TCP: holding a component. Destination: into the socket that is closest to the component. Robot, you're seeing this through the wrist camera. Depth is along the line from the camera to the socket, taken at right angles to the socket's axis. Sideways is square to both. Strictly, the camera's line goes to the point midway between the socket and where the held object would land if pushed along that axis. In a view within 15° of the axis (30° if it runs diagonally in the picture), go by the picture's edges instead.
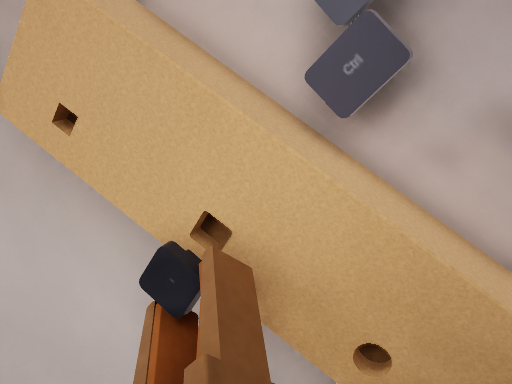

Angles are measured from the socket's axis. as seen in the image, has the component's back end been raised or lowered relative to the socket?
it's been raised.

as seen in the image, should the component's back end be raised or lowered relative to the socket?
it should be lowered.

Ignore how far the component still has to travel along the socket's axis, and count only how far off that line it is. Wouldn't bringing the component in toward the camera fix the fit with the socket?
Yes

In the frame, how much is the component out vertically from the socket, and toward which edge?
4 mm, toward the bottom edge

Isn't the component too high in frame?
No

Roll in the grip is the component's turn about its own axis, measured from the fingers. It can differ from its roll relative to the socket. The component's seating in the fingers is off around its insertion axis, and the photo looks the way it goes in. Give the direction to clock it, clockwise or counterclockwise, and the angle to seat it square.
clockwise, 11.1°

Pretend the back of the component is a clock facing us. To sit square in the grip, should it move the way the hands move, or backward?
It should move the way the hands move, 11.1°.

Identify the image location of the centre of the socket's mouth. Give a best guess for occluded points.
(210, 233)

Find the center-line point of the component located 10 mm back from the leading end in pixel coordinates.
(172, 280)

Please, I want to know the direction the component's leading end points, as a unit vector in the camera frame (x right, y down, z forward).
[0.39, -0.18, 0.90]

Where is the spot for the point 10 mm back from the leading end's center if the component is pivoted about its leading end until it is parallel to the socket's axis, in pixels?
(173, 284)
